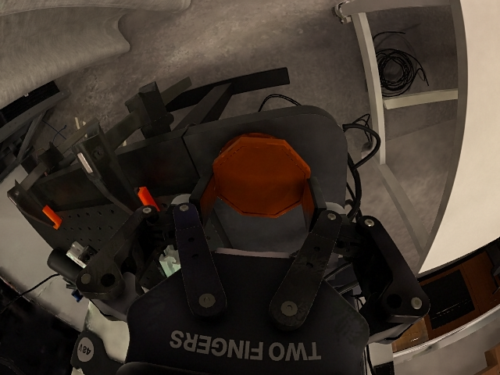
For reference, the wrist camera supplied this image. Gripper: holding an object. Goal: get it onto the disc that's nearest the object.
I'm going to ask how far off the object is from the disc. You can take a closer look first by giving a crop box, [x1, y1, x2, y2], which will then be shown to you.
[190, 90, 350, 250]
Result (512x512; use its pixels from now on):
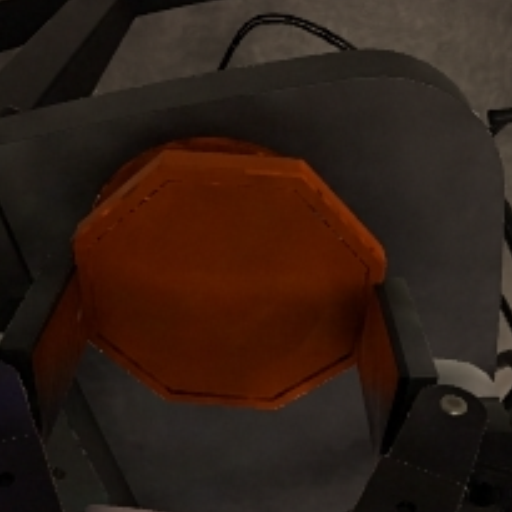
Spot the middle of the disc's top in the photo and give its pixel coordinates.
(212, 261)
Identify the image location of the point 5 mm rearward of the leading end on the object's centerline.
(226, 298)
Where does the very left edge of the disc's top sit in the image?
(83, 251)
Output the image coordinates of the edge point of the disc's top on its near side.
(220, 142)
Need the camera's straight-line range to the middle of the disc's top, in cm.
17.9 cm
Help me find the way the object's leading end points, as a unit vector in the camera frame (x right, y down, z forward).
[0.09, -0.63, 0.77]
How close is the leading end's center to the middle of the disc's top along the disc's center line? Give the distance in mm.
25.2 mm
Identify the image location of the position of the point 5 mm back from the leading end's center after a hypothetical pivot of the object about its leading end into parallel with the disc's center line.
(226, 298)
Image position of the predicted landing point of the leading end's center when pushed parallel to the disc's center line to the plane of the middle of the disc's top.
(231, 222)
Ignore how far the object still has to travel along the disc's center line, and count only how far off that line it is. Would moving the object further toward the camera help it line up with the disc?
No
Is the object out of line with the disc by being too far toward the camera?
Yes
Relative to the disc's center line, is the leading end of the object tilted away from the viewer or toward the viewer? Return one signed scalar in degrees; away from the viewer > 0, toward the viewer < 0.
0
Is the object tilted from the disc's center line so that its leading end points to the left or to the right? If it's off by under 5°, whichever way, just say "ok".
ok
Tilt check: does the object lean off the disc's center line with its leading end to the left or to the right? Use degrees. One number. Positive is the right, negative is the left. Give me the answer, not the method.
1
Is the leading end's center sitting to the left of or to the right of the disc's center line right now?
Right
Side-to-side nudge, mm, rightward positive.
-4.0 mm
